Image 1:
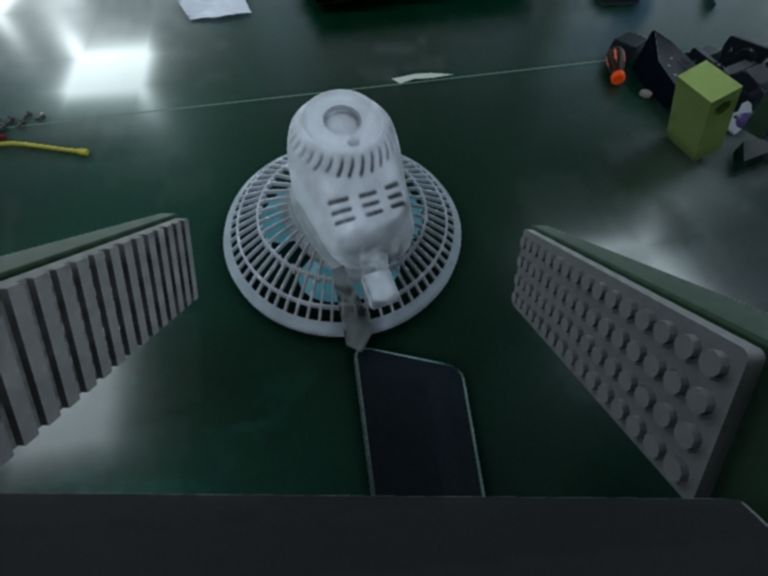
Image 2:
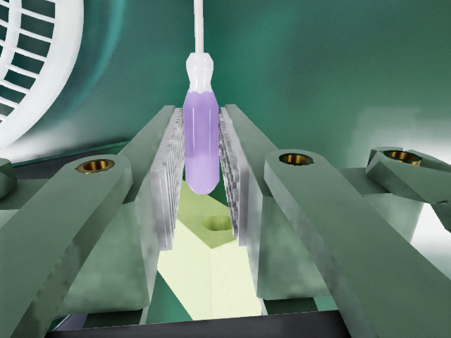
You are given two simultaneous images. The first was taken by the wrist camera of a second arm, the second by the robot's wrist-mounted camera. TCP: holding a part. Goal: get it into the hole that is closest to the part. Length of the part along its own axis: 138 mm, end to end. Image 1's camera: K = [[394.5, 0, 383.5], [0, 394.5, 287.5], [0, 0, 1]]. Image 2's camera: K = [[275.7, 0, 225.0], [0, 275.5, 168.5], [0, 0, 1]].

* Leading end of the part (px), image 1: (740, 117)
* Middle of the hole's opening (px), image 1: (722, 108)
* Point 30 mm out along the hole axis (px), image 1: (743, 124)
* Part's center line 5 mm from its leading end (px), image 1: (744, 119)
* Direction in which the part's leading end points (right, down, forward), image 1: [-0.26, -0.71, 0.66]
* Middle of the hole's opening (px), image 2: (219, 222)
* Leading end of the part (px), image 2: (202, 189)
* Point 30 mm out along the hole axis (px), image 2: (218, 166)
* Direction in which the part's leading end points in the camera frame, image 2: [-0.02, 0.90, 0.44]
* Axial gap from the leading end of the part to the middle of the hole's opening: 18.5 mm
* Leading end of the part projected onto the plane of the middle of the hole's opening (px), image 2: (203, 222)
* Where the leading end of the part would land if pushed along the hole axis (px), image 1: (727, 107)
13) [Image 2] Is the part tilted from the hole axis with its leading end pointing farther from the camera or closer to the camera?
Farther
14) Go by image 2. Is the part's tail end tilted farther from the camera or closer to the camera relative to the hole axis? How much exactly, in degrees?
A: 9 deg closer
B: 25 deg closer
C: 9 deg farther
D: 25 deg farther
A
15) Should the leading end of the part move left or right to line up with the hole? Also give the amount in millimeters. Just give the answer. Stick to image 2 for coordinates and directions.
7.8 mm right
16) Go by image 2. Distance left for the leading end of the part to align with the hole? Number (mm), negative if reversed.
-7.8
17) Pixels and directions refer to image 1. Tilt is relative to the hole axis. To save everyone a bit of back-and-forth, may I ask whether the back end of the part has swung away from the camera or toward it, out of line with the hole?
Toward
